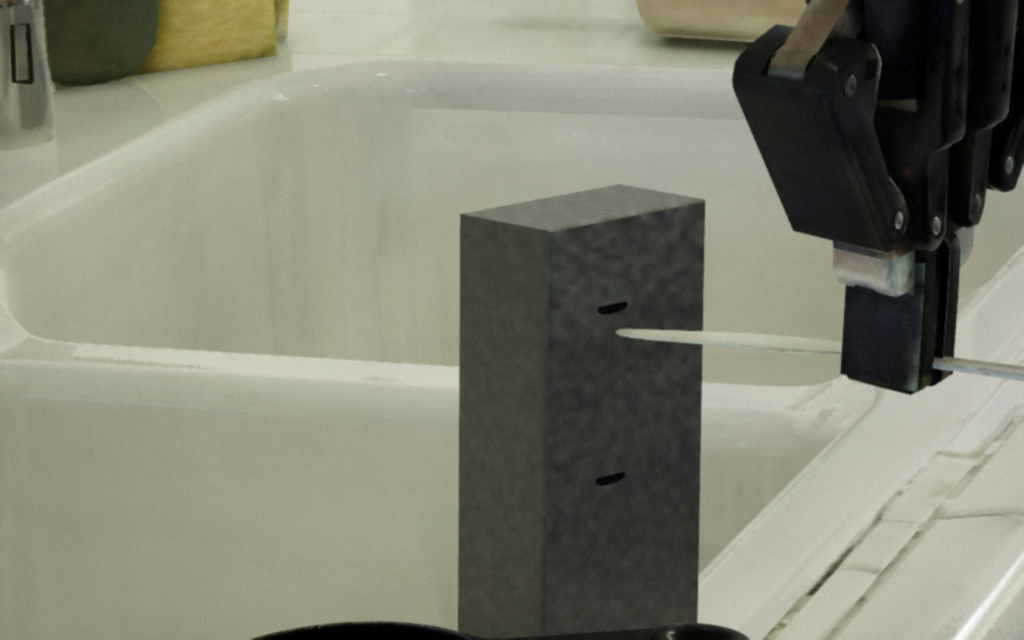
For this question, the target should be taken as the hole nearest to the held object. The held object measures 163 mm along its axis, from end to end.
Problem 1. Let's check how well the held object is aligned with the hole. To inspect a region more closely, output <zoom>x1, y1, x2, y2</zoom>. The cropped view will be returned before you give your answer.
<zoom>570, 270, 740, 440</zoom>
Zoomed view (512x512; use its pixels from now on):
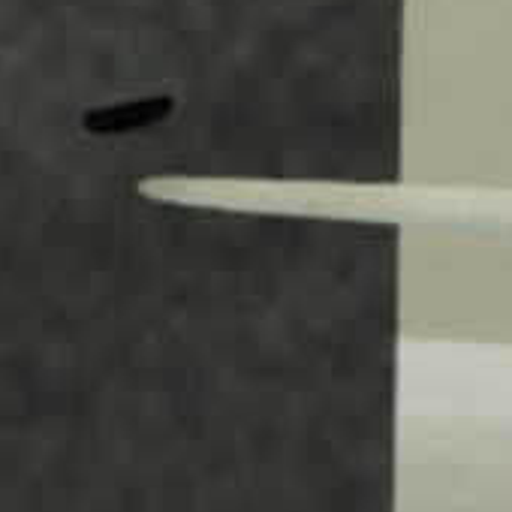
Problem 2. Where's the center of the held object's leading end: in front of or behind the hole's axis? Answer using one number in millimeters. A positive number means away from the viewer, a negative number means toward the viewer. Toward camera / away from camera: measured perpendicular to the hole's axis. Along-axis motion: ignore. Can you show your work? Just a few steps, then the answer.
Leading end at (139, 183), hole at (128, 117)
Gap along the axis ≈ 2.9 mm
Pushed straight in, it lands at (114, 178)
Its miss has a component of 0.6 px toward the viewer
Scale that way ≈ 7.73 px/mm
Offset = 0.6 / 7.73 = 0.1 mm
Answer: -0.1
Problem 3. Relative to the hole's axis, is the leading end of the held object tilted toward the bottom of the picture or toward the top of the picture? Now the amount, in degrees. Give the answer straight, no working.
4° down
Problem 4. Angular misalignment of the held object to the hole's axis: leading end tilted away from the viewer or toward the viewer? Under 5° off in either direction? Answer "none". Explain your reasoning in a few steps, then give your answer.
If it were straight, the held object would be seen about 49° from end-on
It's seen about 60° from end-on
Its rear end leans 60 - 49 = 11° away from the viewer, so its leading end points toward the viewer
Answer: toward
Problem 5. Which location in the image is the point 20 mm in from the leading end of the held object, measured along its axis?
(343, 209)
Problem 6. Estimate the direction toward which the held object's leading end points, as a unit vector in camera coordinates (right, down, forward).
[-0.84, -0.11, 0.53]
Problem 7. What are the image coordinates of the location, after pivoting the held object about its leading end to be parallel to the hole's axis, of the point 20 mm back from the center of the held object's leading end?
(316, 221)
